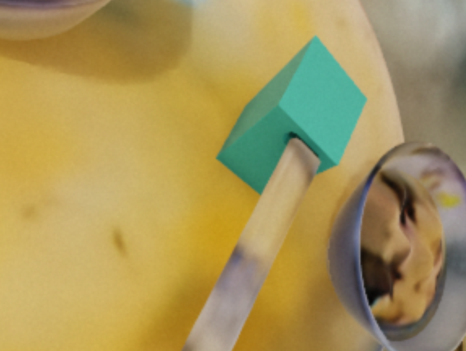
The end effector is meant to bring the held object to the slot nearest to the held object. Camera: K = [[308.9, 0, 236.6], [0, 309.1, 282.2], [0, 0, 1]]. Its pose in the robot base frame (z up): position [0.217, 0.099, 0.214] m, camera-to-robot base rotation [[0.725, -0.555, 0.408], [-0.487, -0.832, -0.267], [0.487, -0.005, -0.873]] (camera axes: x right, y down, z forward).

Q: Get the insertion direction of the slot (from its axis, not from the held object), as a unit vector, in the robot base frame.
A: [0.89, 0.46, 0.00]
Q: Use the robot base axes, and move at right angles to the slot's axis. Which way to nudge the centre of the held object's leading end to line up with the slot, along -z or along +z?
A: -z
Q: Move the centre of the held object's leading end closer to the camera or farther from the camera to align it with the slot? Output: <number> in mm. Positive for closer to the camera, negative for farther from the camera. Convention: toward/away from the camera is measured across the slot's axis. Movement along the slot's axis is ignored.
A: -1.3
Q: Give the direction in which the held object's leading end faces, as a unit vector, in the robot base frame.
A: [0.89, 0.45, 0.00]
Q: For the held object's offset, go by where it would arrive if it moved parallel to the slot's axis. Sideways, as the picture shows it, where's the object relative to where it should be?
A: Too far right
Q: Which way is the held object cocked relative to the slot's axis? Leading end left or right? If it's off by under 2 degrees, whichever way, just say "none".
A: none
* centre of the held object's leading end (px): (304, 152)
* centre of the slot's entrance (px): (300, 149)
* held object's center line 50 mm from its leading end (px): (258, 246)
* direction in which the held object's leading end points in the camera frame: [0.43, -0.87, 0.24]
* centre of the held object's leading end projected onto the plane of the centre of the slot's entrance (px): (306, 149)
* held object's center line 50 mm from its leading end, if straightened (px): (259, 247)
